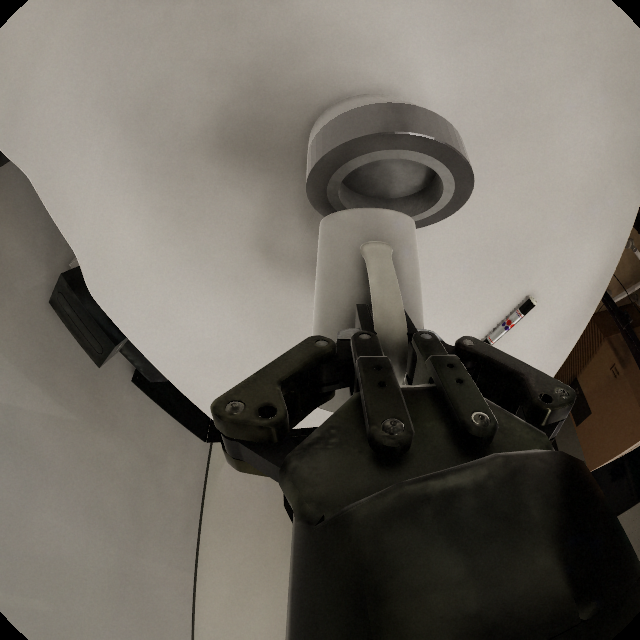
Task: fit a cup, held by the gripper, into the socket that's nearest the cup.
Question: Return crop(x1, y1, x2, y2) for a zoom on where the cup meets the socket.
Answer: crop(240, 70, 480, 310)
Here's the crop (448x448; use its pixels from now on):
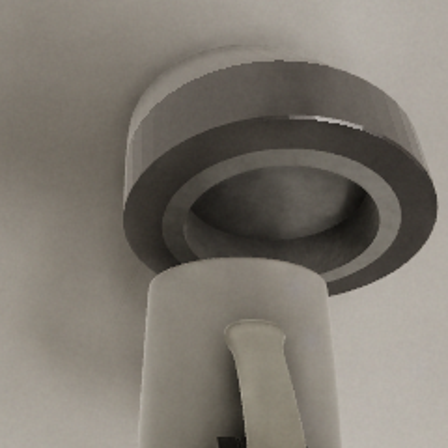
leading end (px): [237, 287]
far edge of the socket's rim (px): [283, 279]
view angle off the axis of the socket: 55°
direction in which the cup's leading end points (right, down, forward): [0.01, -1.00, -0.01]
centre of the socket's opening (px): [282, 230]
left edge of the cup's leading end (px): [150, 291]
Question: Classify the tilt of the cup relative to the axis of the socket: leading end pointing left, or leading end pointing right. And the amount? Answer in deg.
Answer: right, 2°
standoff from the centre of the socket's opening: 12.1 mm
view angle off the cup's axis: 72°
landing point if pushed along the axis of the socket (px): [236, 262]
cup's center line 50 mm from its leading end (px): [239, 413]
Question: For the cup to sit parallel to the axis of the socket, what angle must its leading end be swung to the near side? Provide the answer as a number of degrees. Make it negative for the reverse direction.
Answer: -12
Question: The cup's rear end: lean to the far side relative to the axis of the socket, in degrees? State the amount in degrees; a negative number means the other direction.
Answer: 12
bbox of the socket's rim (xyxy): [183, 165, 379, 279]
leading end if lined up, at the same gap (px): [285, 257]
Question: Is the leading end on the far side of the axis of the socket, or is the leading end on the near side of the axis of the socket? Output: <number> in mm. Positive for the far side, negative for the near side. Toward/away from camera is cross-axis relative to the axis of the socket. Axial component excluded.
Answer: 20.0
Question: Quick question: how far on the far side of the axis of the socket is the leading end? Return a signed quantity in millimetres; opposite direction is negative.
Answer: 20.0
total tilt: 12°
